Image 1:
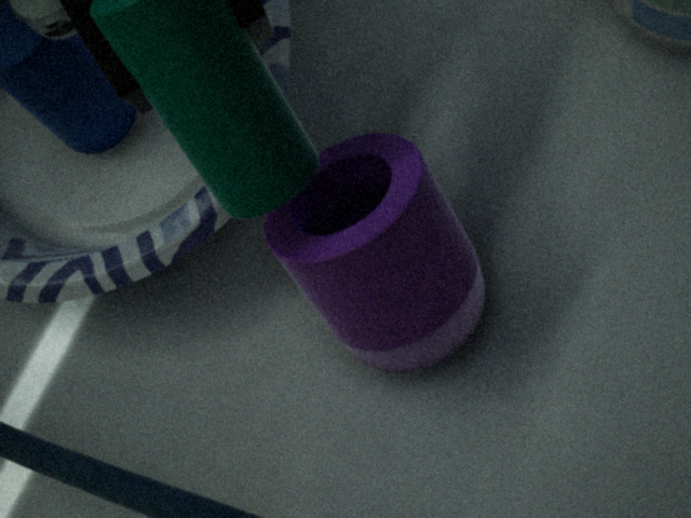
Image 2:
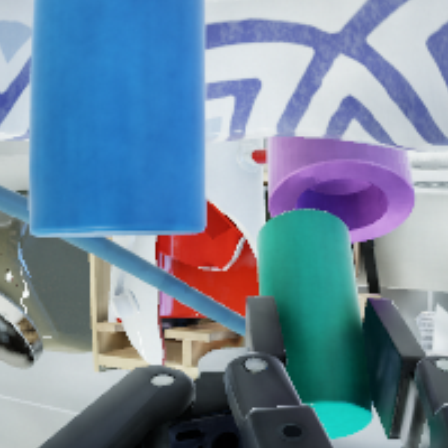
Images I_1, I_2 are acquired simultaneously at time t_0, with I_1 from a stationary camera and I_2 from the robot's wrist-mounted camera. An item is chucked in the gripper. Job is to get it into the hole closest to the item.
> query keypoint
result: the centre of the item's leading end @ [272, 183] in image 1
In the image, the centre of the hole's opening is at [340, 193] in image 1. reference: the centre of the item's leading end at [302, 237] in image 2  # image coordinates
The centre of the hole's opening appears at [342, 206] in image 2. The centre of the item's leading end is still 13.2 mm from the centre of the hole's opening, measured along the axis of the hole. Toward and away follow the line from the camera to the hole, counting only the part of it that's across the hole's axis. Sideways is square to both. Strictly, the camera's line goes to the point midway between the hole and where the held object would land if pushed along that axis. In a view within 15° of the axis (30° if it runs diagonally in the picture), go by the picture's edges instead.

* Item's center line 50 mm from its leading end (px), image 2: [316, 386]
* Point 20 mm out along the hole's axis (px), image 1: [304, 138]
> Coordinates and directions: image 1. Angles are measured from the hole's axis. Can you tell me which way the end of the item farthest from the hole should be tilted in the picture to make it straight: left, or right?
Left
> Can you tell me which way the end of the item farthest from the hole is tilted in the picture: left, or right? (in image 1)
Right
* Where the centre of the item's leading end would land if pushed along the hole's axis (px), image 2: [301, 201]
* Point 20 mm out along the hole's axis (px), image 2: [346, 260]
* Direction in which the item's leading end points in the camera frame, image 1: [0.45, 0.72, 0.52]
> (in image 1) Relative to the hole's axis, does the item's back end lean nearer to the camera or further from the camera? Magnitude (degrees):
Further, 5.8°
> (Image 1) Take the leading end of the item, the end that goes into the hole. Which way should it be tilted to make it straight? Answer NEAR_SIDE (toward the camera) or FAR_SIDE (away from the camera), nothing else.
FAR_SIDE
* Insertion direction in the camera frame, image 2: [0.04, -0.95, 0.31]
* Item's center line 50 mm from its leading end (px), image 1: [166, 18]
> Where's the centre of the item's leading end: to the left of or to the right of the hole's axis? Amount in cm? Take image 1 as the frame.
Left, 1.32 cm
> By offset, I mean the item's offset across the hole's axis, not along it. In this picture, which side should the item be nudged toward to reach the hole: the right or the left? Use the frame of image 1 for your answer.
It should be nudged toward the right.
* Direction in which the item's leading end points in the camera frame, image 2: [0.00, -0.91, 0.41]
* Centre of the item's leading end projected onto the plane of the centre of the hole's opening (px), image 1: [296, 218]
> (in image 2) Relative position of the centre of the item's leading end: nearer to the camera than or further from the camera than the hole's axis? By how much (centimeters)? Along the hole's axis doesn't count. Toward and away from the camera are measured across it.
Nearer, 0.37 cm
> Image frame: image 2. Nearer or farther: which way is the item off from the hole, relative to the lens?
Nearer
